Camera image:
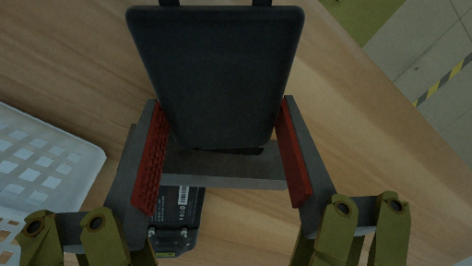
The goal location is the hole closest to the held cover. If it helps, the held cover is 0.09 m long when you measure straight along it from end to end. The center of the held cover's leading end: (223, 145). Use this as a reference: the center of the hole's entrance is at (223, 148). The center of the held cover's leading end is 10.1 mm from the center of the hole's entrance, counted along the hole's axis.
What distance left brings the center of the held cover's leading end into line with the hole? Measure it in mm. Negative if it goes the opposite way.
-0.5
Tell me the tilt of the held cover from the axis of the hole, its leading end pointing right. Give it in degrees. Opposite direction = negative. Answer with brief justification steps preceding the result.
Leading end at (223, 145)
50 mm back along its center line: (220, 91)
If it were straight, that would be at (245, 98)
The difference has a component of 25.4 px left
At about 2.02 px/mm, that's 25.4 / 2.02 = 12.6 mm
Its tail end leans asin(12.6 / 50) = 15° that way, so its leading end points right
Final answer: 15
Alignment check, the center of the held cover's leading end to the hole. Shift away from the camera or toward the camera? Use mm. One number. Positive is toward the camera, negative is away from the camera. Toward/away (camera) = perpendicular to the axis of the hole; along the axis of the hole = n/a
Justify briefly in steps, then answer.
Leading end at (223, 145), hole at (223, 148)
Gap along the axis ≈ 10.1 mm
Pushed straight in, it lands at (220, 151)
Its miss has a component of 4.2 px toward the camera
Scale that way ≈ 1.16 px/mm
Offset = 4.2 / 1.16 = 3.6 mm
Final answer: -3.6
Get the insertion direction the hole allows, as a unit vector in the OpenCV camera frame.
[-0.27, 0.52, 0.81]
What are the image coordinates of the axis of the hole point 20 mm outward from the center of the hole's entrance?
(229, 134)
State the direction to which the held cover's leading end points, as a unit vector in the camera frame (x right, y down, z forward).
[-0.02, 0.59, 0.81]
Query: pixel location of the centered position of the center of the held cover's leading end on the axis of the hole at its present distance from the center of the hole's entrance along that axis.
(226, 141)
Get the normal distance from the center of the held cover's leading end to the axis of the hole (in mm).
3.7 mm
